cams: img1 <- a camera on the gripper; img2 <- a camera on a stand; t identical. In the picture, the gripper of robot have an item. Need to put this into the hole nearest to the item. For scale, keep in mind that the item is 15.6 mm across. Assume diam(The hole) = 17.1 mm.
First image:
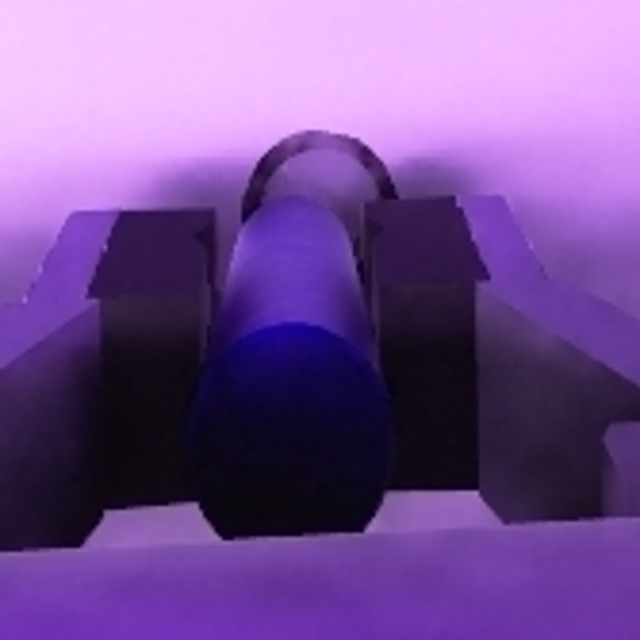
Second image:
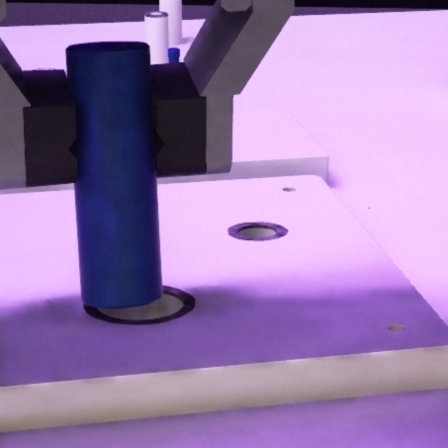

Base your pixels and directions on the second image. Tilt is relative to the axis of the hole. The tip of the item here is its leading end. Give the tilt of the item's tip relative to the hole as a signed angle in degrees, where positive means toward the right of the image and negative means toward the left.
+1.6°
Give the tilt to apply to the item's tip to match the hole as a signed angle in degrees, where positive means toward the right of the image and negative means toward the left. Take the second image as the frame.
-1.6°
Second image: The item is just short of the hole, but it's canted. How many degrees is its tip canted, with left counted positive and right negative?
-1.6°
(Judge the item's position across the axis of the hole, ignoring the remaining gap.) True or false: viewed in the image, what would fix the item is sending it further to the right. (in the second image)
True
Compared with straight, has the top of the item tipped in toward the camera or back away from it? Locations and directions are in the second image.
It has tipped 7.3 degrees back away from the camera.
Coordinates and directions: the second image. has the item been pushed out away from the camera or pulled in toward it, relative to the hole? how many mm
pulled in toward the camera, 4.9 mm
